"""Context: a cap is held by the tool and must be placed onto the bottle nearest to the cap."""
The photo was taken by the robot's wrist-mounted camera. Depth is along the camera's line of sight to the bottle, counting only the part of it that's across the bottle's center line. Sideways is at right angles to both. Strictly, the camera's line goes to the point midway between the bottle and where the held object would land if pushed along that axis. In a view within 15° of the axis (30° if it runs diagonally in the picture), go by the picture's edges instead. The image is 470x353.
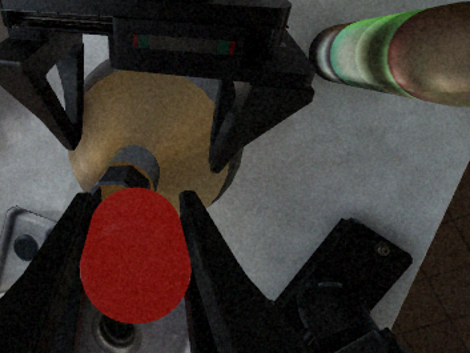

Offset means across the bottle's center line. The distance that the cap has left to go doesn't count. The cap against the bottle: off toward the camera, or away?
toward the camera
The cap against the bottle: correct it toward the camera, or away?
away
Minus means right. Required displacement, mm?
9.5 mm
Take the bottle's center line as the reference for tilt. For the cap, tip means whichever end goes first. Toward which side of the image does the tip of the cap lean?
Left
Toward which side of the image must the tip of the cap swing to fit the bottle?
Right
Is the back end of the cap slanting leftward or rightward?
It slants rightward.
